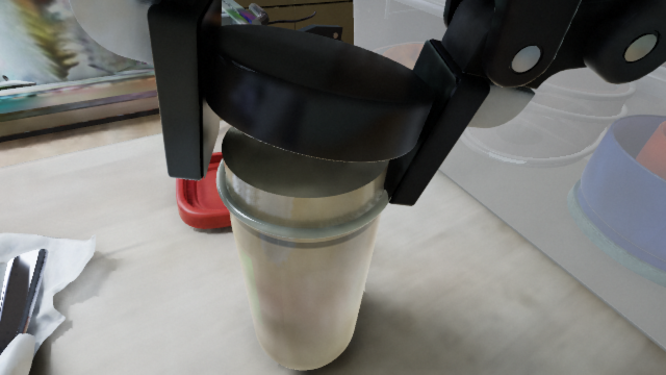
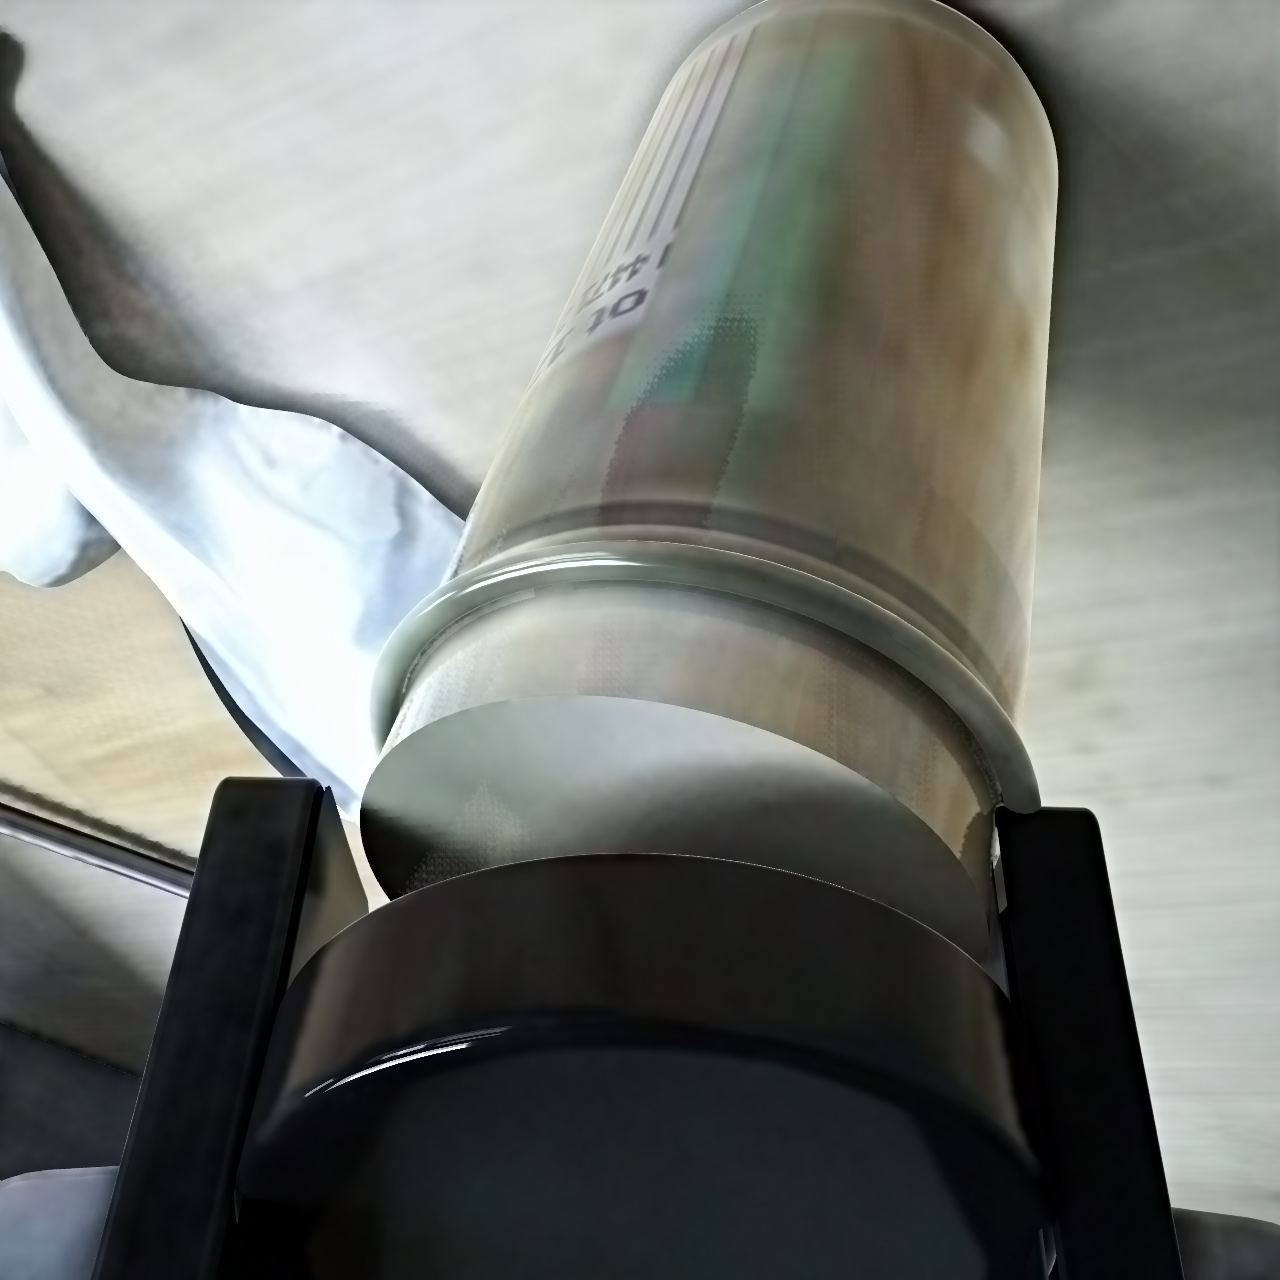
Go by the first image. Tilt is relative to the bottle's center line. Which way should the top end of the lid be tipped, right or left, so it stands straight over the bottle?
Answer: It should be tipped left.

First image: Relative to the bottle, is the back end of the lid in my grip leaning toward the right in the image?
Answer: Yes

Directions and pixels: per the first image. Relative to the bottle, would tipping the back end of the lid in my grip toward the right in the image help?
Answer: No

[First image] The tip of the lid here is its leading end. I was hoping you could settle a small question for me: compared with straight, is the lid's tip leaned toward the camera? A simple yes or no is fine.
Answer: Yes

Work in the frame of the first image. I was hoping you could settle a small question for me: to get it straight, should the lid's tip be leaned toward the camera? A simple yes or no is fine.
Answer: No

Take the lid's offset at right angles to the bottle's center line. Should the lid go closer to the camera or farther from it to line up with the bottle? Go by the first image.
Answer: Farther

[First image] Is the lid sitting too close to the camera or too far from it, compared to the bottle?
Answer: Too close

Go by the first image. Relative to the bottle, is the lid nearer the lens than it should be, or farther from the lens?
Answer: Nearer

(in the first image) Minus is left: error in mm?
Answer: 2.0 mm

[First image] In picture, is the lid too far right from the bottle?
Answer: Yes
